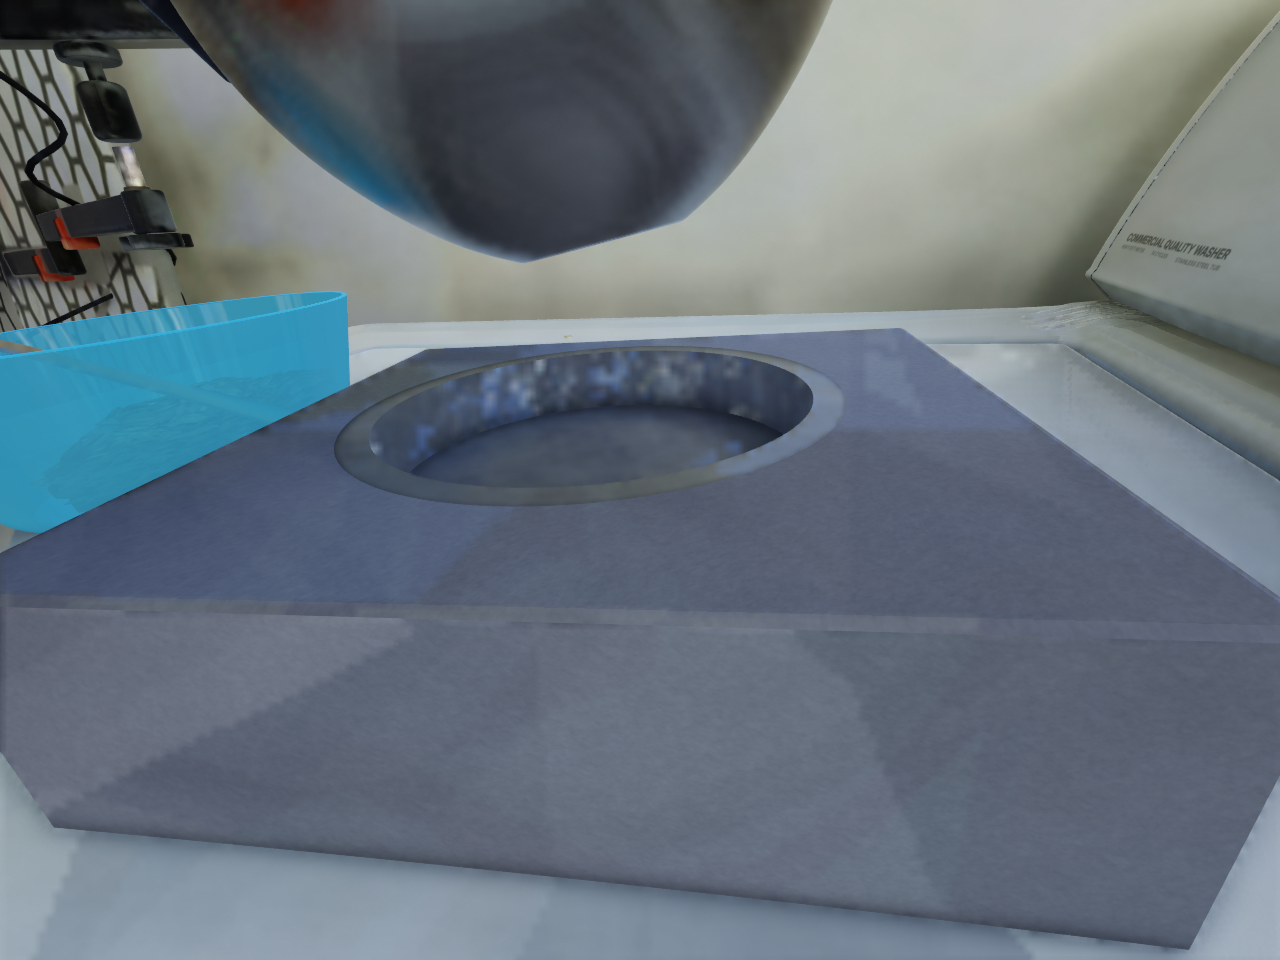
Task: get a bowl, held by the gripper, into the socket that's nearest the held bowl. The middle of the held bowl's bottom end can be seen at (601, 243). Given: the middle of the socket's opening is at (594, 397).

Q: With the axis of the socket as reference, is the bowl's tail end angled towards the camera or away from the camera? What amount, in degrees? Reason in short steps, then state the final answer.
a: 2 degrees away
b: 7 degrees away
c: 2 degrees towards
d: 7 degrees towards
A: If it were straight, the bowl would be seen about 88° from end-on
It's seen about 90° from end-on
Its tail end leans 90 - 88 = 2° away from the camera, so its bottom points towards the camera
Answer: a
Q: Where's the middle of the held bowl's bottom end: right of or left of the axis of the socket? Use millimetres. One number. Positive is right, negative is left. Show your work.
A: Bottom at (601, 243), socket at (594, 397)
Gap along the axis ≈ 25.9 mm
Pushed straight in, it lands at (611, 363)
Its miss has a component of 20.9 px right
Scale that way ≈ 4.75 px/mm
Offset = 20.9 / 4.75 = 4.4 mm
Answer: +4.4
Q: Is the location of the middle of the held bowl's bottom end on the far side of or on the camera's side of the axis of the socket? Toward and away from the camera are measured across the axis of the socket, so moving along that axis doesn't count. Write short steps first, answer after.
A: Bottom at (601, 243), socket at (594, 397)
Gap along the axis ≈ 25.9 mm
Pushed straight in, it lands at (611, 363)
Its miss has a component of 32.1 px away from the camera
Scale that way ≈ 1.19 px/mm
Offset = 32.1 / 1.19 = 27.0 mm
Answer: Far side
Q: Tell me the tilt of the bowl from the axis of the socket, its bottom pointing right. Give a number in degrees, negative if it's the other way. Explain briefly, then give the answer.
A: Bottom at (601, 243)
30 mm back along its center line: (562, 83)
If it were straight, that would be at (585, 77)
The difference has a component of 24.1 px left
At about 5.16 px/mm, that's 24.1 / 5.16 = 4.7 mm
Its tail end leans asin(4.7 / 30) = 9° that way, so its bottom points right
Answer: +9
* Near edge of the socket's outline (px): (596, 484)
